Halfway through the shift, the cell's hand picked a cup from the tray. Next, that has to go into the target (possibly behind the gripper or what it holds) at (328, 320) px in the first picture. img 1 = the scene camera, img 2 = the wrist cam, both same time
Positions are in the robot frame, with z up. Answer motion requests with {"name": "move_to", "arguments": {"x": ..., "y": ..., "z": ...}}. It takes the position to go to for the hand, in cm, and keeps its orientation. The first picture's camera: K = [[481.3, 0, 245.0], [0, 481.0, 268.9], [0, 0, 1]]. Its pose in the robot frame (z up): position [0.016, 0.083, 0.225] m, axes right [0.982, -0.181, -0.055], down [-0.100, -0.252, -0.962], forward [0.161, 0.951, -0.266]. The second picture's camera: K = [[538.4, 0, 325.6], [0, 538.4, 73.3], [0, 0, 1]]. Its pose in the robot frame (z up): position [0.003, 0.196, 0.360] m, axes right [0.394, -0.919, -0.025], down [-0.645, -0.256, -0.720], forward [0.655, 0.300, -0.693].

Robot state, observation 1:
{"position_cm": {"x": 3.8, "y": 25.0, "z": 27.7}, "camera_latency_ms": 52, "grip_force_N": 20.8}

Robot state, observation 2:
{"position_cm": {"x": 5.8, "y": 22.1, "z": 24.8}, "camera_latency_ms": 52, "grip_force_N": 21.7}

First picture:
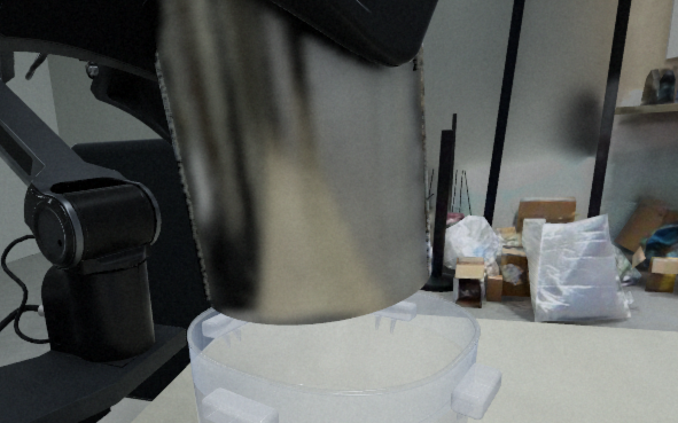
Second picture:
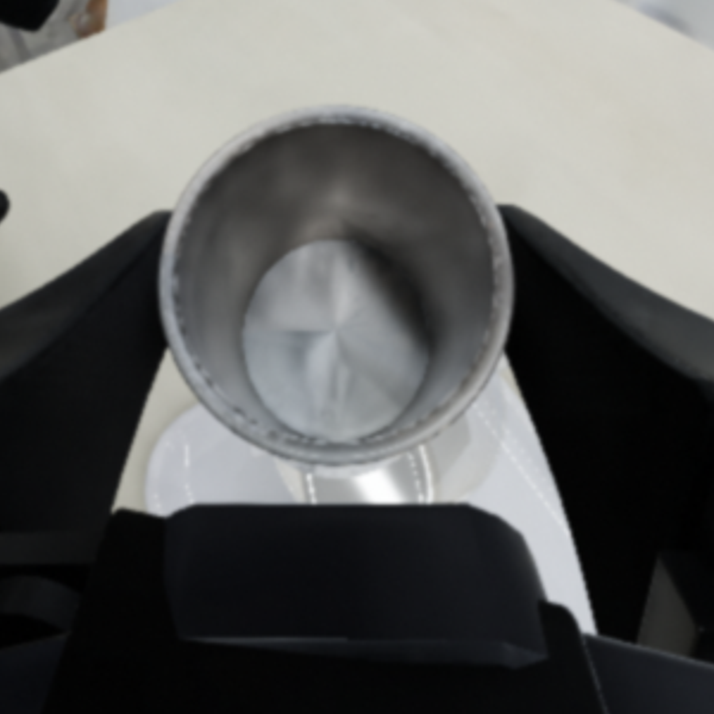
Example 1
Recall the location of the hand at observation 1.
{"x": 3.8, "y": 25.0, "z": 27.7}

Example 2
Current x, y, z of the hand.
{"x": 5.8, "y": 22.1, "z": 24.8}
